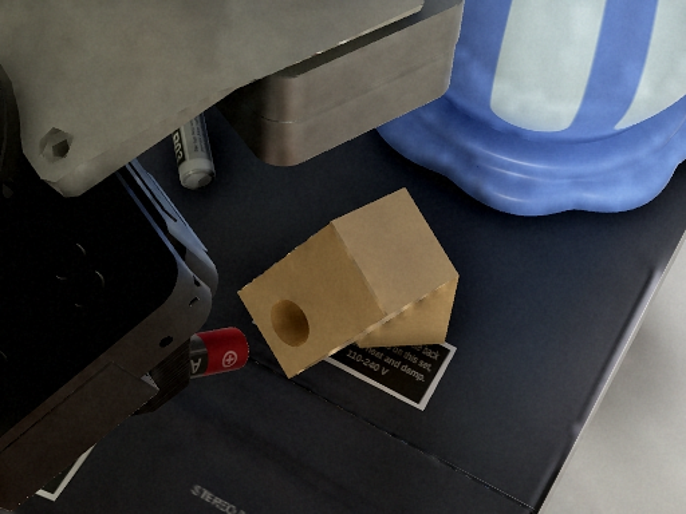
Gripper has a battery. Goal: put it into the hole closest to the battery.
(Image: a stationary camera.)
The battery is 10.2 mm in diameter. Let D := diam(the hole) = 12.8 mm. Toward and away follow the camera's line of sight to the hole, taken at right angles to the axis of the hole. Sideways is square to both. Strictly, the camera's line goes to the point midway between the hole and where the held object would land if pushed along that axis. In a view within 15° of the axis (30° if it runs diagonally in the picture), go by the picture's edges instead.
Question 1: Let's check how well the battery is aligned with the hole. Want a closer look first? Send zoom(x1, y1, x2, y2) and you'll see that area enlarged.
zoom(150, 240, 340, 430)
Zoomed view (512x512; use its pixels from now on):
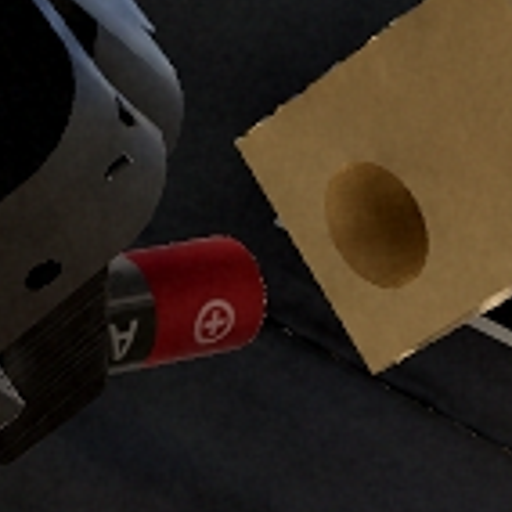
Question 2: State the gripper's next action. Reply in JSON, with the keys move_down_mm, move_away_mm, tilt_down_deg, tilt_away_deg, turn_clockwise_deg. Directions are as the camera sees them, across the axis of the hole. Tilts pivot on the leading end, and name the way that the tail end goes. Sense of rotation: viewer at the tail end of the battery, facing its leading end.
{"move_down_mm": 0.5, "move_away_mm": 0.5, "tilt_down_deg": 13, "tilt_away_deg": -1, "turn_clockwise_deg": 0}
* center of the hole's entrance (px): [375, 225]
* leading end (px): [242, 289]
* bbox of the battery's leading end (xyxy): [208, 235, 277, 343]
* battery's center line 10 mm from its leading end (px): [154, 306]
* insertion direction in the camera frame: [0.62, -0.31, 0.72]
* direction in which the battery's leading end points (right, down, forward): [0.72, -0.10, 0.68]
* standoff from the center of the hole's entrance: 18.6 mm
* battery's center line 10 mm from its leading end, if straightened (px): [165, 329]
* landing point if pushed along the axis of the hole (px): [376, 219]
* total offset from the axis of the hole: 0.7 mm
